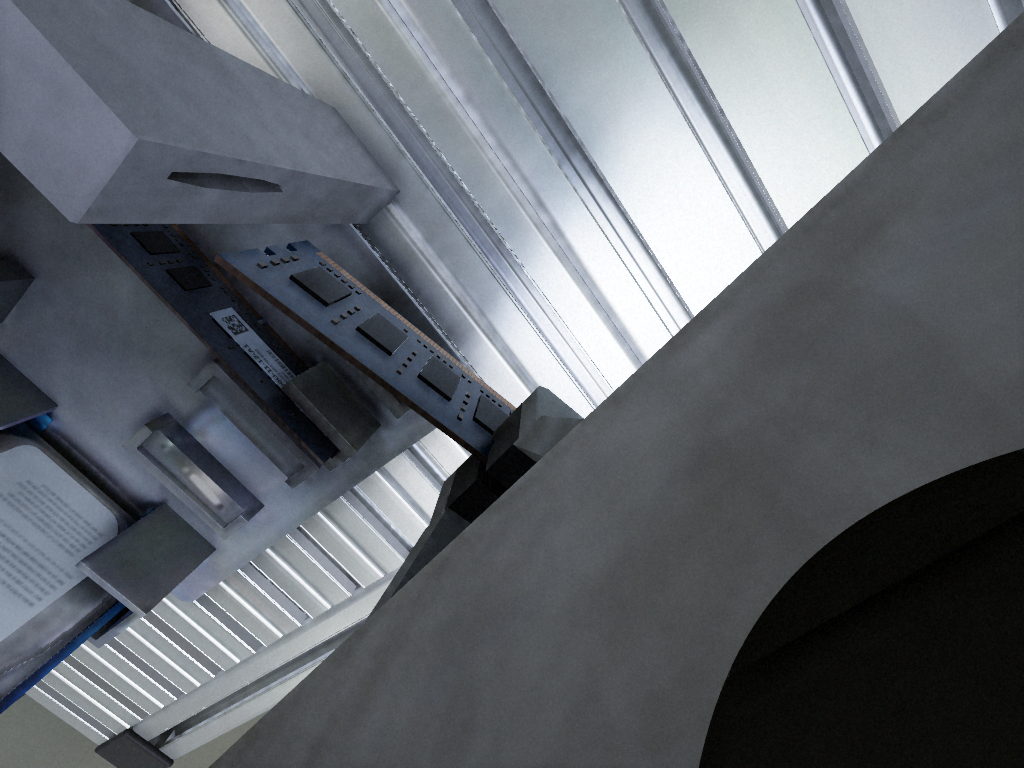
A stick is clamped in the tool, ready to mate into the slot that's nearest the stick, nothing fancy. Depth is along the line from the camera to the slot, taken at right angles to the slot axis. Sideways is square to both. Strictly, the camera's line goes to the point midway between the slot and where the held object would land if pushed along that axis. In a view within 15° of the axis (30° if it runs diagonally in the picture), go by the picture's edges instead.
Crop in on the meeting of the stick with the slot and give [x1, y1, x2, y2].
[0, 70, 620, 690]
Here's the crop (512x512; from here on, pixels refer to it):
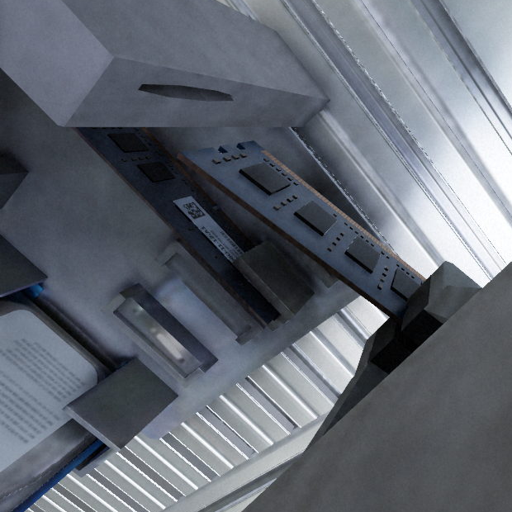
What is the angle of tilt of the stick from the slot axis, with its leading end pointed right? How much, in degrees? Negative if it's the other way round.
-11
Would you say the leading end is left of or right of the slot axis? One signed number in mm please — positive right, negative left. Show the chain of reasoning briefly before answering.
Leading end at (221, 147), slot at (196, 94)
Gap along the axis ≈ 12.1 mm
Pushed straight in, it lands at (182, 104)
Its miss has a component of 17.1 px left
Scale that way ≈ 4.43 px/mm
Offset = 17.1 / 4.43 = 3.9 mm
Answer: -3.9
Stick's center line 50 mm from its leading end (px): (384, 274)
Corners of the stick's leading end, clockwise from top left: (179, 152), (253, 140), (251, 144), (176, 157)
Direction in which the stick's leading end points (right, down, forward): [-0.76, -0.62, -0.21]
